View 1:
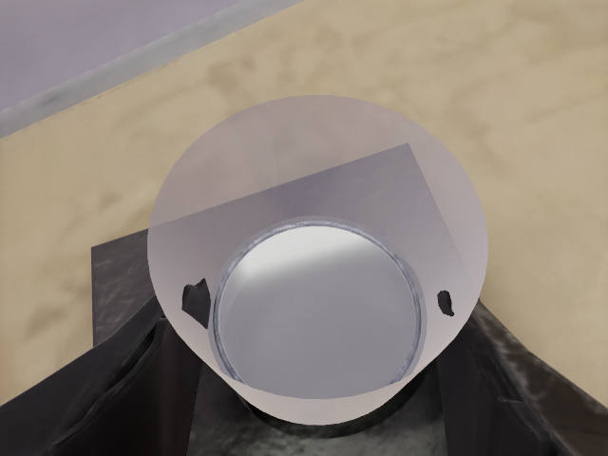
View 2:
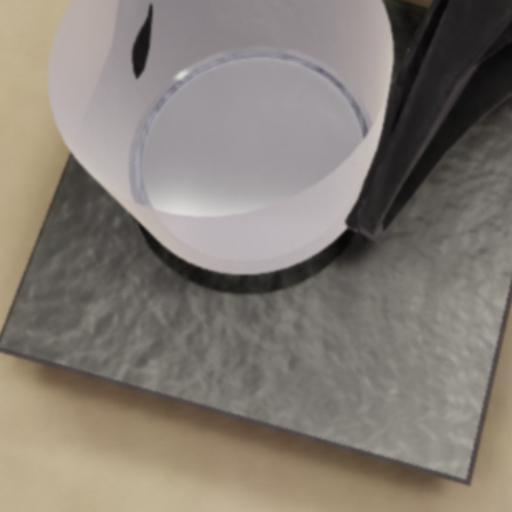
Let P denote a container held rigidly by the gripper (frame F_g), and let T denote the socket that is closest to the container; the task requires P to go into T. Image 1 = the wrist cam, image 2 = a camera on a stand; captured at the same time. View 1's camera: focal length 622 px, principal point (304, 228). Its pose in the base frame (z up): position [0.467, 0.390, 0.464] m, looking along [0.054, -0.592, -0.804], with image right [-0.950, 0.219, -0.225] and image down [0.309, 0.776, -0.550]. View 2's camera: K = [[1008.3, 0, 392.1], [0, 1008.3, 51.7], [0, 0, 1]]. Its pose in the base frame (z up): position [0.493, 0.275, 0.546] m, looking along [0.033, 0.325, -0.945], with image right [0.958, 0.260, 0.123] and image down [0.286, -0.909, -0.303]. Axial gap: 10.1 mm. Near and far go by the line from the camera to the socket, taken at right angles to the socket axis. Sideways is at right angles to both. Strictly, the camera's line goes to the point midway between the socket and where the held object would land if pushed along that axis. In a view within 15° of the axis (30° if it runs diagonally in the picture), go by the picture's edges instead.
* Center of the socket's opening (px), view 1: (326, 328)
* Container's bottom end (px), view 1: (316, 313)
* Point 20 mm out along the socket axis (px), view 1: (309, 292)
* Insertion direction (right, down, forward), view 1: [0.22, 0.55, 0.80]
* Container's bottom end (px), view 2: (253, 156)
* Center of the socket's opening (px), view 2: (251, 167)
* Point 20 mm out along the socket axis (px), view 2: (250, 148)
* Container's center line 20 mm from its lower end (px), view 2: (241, 116)
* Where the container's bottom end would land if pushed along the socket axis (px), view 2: (254, 165)
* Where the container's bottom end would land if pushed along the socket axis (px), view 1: (324, 331)
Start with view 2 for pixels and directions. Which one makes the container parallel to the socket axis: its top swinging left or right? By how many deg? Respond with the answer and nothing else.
Right, 7 deg
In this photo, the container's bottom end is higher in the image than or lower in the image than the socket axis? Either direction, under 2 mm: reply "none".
none
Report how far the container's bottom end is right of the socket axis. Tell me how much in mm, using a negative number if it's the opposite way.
0.6
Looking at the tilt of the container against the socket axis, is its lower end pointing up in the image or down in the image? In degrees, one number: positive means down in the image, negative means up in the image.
12
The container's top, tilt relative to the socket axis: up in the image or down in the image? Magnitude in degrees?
Up, 12 deg
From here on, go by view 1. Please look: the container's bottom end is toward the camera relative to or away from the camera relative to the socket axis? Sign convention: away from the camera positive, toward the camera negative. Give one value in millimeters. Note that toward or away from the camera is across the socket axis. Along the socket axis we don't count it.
-0.5
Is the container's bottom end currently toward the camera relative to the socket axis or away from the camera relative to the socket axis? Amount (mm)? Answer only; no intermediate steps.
Toward, 0.5 mm
